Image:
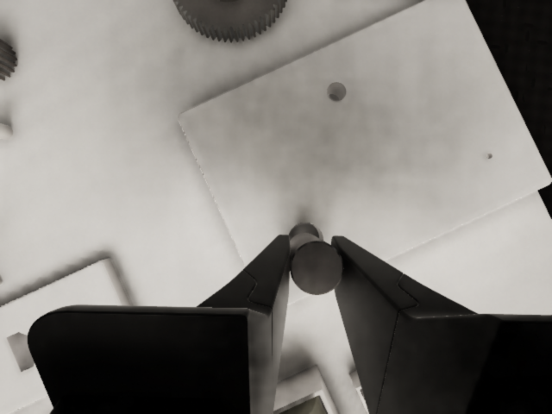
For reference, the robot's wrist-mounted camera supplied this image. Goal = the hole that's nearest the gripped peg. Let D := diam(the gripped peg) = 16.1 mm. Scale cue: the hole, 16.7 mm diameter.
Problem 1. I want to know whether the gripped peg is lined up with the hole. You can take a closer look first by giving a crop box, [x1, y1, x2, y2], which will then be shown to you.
[260, 200, 360, 300]
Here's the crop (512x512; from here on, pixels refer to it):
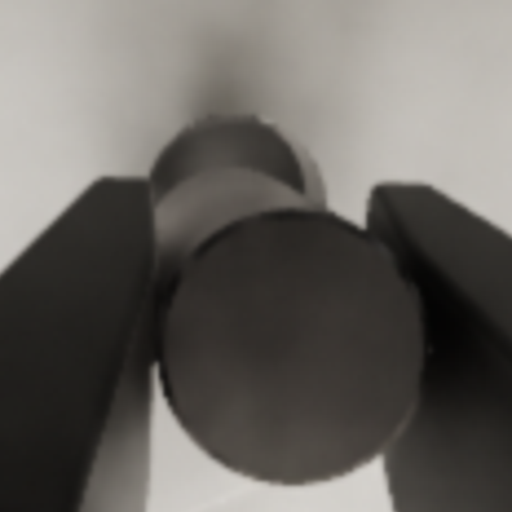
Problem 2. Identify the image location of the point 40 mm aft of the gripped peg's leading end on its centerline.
[276, 323]
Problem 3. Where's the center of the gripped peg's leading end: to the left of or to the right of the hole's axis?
left
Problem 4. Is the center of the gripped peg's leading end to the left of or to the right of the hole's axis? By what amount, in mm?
left, 1 mm
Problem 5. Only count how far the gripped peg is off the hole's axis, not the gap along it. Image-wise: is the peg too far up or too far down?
Too far down
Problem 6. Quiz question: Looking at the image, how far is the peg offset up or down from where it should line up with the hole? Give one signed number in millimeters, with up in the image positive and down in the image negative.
-4 mm
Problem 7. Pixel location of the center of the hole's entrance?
[235, 205]
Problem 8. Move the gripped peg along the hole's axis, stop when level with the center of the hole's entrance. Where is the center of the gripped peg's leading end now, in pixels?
[228, 252]
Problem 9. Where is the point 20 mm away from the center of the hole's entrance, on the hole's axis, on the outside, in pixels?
[258, 229]
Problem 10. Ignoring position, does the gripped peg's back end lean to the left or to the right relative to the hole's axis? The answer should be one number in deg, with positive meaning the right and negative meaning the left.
-1
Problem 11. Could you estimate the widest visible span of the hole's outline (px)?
182 px
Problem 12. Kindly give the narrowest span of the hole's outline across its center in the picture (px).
178 px
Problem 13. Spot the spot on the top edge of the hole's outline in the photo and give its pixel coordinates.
[234, 114]
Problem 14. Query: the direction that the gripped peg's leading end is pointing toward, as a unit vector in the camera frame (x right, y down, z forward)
[0.02, 0.04, 1.00]
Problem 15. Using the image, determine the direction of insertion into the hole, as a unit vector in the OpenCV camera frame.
[0.01, 0.02, 1.00]
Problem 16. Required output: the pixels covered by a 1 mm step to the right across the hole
10.8
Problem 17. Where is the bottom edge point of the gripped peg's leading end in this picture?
[231, 344]
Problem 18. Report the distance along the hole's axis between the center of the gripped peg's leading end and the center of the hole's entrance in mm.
Unclear when looking along the axis: probably 0 to 6 mm. A look from the side would help.
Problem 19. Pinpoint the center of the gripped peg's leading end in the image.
[230, 255]
